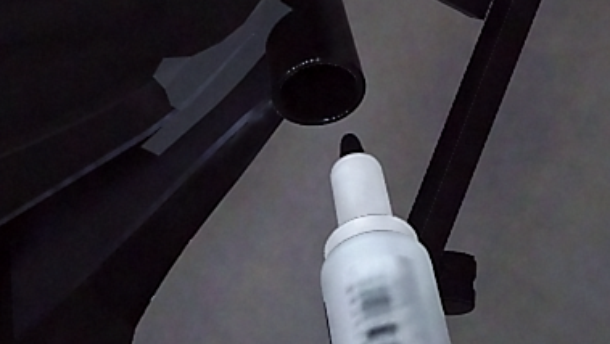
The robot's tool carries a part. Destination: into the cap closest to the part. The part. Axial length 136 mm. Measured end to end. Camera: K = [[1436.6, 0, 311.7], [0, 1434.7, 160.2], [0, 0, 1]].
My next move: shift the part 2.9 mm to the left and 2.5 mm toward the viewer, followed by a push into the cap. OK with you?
Not yet. Tilt the part's back end 5 deg away from the viewer, pivoting on its leading end. Then make that move, and slide it straight in.
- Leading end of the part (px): (348, 135)
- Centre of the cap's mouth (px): (319, 93)
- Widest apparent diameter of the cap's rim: 79 px
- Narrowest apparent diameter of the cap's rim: 54 px
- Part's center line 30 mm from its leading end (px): (378, 287)
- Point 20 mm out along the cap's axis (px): (340, 195)
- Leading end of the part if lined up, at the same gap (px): (326, 128)
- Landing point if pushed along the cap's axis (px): (340, 101)
